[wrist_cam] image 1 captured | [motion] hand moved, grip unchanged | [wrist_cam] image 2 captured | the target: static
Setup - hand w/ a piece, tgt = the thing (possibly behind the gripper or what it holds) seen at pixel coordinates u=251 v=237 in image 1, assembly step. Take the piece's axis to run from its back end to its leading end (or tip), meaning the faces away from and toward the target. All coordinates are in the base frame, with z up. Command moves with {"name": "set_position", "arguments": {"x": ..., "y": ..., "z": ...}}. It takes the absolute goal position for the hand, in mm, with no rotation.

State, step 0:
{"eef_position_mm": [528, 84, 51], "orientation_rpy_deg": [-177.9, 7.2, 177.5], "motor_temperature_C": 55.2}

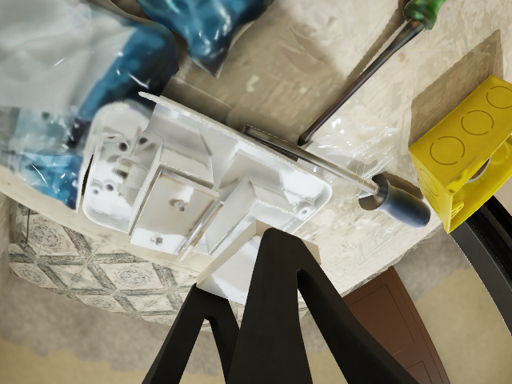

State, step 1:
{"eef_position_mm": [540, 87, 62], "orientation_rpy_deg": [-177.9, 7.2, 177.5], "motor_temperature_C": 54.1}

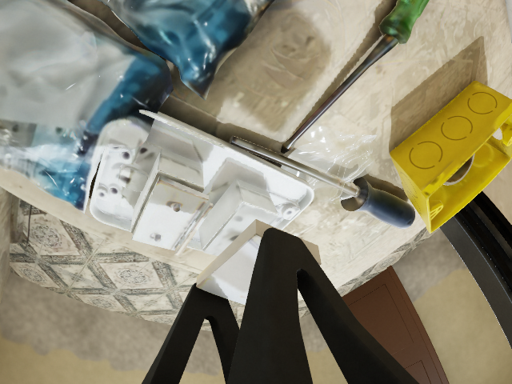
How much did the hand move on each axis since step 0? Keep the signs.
[12, 3, 11]
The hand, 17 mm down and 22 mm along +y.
{"name": "set_position", "arguments": {"x": 540, "y": 109, "z": 45}}
